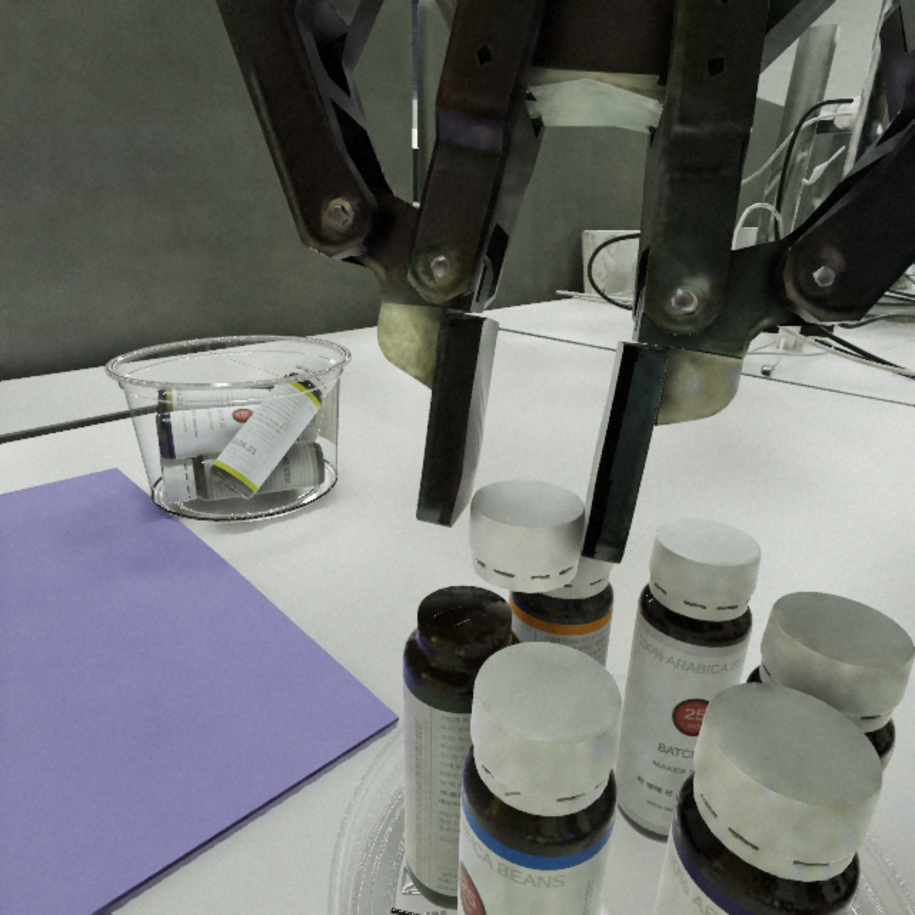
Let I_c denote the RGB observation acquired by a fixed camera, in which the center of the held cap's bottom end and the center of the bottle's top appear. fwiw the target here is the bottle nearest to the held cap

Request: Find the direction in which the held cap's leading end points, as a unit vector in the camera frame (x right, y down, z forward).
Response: [-0.02, 0.93, 0.36]
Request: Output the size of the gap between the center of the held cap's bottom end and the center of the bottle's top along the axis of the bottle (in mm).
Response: 8.0 mm
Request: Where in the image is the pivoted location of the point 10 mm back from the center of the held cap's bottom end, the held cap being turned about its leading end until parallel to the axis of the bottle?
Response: (526, 517)
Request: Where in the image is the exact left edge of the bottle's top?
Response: (417, 608)
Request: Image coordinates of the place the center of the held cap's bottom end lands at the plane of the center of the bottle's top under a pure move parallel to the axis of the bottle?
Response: (521, 598)
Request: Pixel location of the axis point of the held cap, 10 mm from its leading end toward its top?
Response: (526, 517)
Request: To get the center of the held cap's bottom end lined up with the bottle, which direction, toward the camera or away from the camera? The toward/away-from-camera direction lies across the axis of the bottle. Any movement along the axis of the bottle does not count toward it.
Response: toward
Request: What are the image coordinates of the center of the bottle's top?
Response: (464, 611)
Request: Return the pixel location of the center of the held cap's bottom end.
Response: (523, 563)
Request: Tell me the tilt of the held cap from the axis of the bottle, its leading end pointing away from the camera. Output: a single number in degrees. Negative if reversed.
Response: 0
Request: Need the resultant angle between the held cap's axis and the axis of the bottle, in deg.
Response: 0 deg
